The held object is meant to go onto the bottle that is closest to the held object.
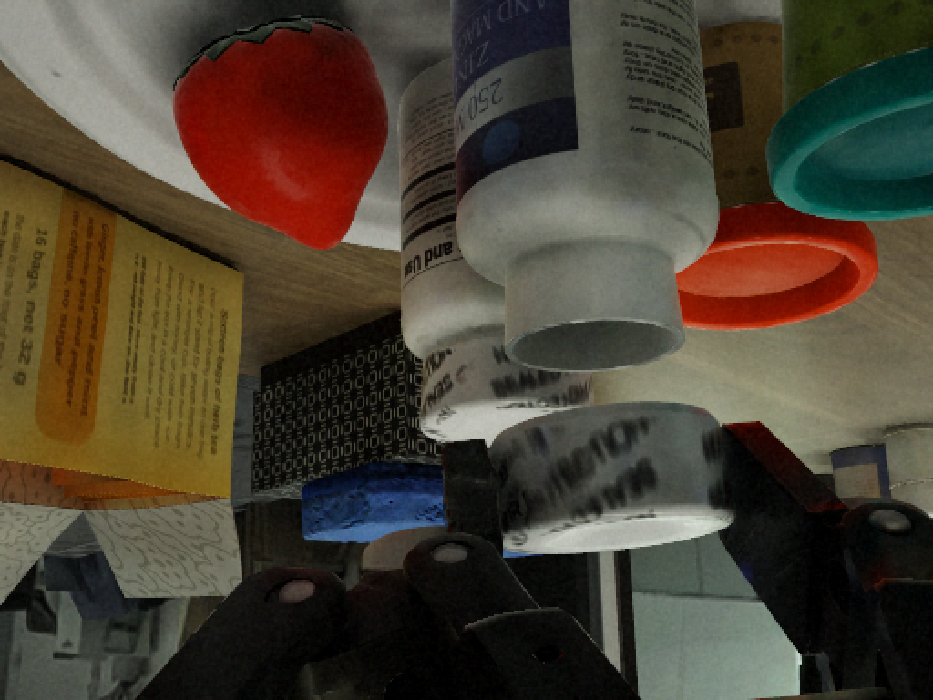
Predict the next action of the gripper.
Tilt the held object's tail end 4 deg to the left, pivoting on its leading end. Shift the held object 1 mm to the left. Then slide it straight on.
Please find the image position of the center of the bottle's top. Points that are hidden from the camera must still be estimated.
[593, 348]
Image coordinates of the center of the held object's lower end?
[601, 430]
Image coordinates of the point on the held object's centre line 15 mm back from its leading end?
[613, 520]
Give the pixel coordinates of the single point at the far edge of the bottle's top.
[595, 372]
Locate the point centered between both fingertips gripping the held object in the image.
[601, 479]
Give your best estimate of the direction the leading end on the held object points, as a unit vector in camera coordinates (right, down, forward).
[-0.08, -0.95, 0.31]
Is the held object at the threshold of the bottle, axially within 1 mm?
no
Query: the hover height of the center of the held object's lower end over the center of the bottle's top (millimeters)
15 mm
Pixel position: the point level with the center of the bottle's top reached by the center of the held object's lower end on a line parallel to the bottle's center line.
[596, 347]
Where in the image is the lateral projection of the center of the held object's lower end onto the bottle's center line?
[598, 431]
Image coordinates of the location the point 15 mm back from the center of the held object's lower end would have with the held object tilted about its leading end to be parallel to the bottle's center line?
[607, 521]
